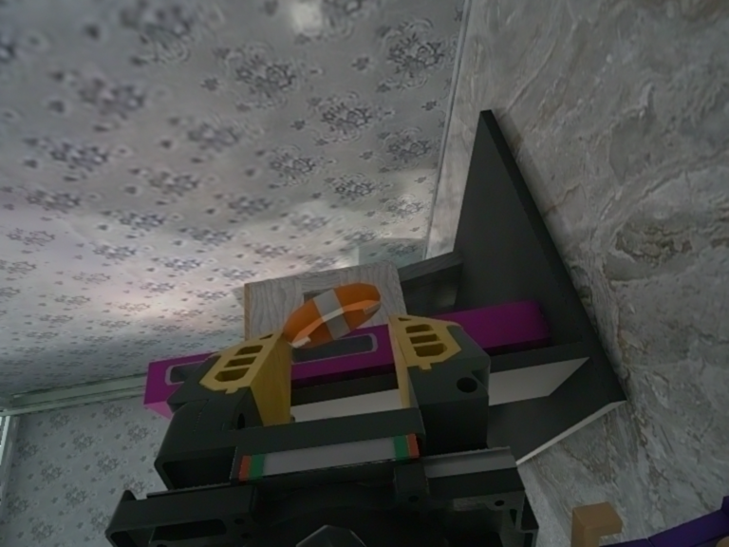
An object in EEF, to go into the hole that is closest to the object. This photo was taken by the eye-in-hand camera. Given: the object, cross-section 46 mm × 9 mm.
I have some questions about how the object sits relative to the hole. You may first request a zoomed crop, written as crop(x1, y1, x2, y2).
crop(250, 230, 460, 440)
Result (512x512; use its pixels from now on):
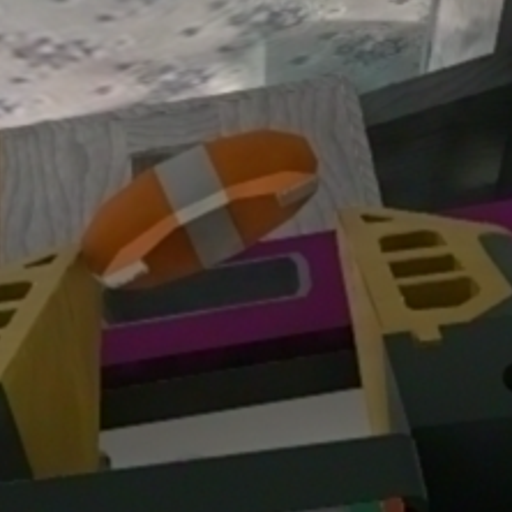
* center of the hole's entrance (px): (200, 290)
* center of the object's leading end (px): (216, 241)
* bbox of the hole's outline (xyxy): [100, 254, 301, 326]
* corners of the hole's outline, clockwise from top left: (100, 286), (295, 254), (301, 294), (102, 326)
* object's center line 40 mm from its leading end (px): (191, 185)
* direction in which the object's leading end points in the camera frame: [0.05, 0.36, 0.93]
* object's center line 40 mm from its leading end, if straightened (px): (190, 145)
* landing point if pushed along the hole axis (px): (232, 299)
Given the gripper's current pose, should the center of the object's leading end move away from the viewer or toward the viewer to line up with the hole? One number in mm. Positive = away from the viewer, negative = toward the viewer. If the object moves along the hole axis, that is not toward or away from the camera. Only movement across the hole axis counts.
4.7
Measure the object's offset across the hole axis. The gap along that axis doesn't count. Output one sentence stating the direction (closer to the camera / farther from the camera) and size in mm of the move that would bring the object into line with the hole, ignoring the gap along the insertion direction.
Move it 4.7 mm farther from the camera.
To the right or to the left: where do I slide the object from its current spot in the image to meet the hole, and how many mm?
To the left, 6.6 mm
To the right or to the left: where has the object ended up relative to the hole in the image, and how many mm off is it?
To the right, 6.6 mm
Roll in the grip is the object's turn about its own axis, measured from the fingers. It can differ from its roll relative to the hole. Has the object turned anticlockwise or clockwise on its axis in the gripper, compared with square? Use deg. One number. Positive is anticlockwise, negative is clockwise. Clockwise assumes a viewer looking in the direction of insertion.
19
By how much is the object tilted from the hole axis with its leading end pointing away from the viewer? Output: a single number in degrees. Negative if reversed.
11
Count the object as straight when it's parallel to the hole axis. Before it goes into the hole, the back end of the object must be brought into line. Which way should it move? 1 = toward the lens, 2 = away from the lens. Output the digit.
2
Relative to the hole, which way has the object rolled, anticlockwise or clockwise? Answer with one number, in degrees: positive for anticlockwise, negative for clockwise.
17
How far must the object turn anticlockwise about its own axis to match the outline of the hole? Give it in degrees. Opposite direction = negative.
-17
